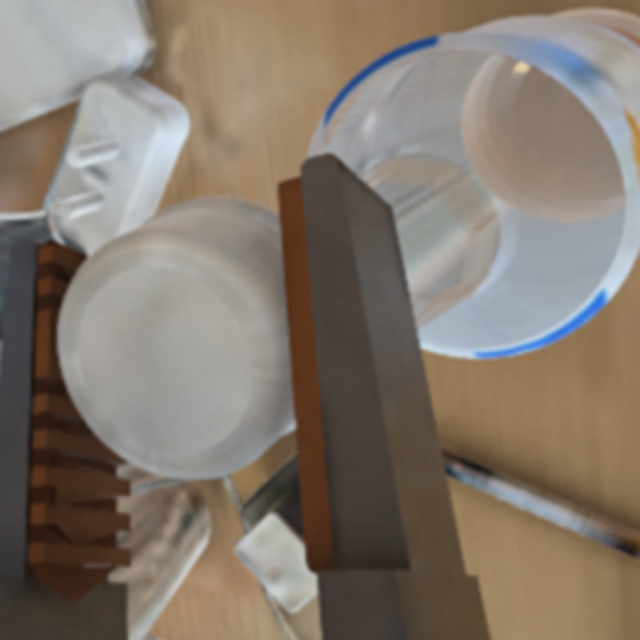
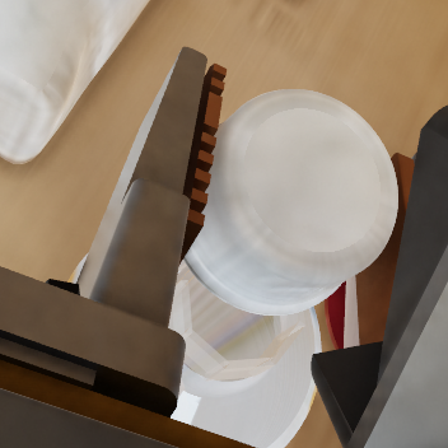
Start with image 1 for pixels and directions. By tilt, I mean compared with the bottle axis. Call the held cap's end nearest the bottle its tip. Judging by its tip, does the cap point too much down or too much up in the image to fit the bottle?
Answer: down
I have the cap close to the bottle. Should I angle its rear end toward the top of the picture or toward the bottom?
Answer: Bottom
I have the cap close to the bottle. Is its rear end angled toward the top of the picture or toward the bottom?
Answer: Top
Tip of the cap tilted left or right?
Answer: Left
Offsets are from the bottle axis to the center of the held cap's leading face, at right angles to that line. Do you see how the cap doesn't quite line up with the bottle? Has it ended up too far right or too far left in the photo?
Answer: It's ended up too far left.
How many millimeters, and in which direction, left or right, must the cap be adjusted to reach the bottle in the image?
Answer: 9 mm, right
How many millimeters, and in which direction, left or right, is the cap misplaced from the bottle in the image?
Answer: 9 mm, left
